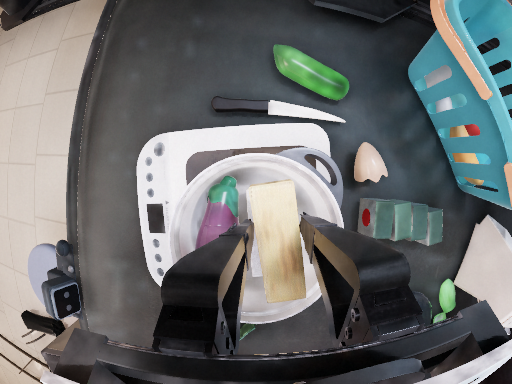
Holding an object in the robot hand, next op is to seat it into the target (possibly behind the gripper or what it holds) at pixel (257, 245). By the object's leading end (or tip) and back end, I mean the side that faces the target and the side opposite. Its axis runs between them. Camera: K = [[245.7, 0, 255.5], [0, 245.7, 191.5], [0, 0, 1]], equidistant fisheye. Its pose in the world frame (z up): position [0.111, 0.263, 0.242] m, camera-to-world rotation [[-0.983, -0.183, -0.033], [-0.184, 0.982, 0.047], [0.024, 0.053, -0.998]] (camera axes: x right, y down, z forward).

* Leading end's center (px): (279, 242)
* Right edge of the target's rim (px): (341, 220)
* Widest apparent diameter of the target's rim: 171 px
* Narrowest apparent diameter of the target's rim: 164 px
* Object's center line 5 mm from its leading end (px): (279, 245)
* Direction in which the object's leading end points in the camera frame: [0.04, -0.15, 0.99]
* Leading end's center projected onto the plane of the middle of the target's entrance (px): (278, 240)
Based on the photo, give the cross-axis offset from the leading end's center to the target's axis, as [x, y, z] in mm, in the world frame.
[12.1, 5.8, 0.0]
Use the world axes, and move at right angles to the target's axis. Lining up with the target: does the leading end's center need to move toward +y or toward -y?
+y
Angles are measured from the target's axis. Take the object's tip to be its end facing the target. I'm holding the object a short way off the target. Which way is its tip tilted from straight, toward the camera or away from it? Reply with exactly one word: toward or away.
toward
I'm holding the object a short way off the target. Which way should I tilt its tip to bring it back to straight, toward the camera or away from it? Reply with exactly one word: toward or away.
away
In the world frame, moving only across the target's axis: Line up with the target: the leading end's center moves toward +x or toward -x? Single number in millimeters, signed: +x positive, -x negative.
+12.1
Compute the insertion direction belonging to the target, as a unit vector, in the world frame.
[0.00, 0.00, -1.00]
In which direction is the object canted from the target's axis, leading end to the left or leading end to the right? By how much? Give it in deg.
4.8° right
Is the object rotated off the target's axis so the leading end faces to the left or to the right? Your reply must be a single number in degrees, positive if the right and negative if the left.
+4.8
